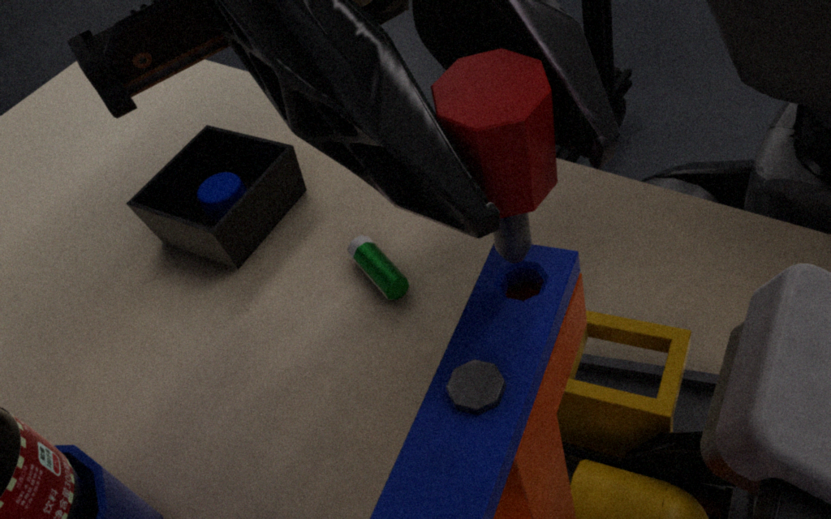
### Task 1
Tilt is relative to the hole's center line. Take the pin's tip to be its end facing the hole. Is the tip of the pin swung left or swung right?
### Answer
It's swung left.
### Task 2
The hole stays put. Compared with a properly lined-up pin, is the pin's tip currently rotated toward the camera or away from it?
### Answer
The tip is rotated 5° away from the camera.
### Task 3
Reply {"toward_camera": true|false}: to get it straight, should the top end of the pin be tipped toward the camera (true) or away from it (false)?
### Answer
{"toward_camera": false}
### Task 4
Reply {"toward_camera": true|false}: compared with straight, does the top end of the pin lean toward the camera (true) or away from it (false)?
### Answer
{"toward_camera": true}
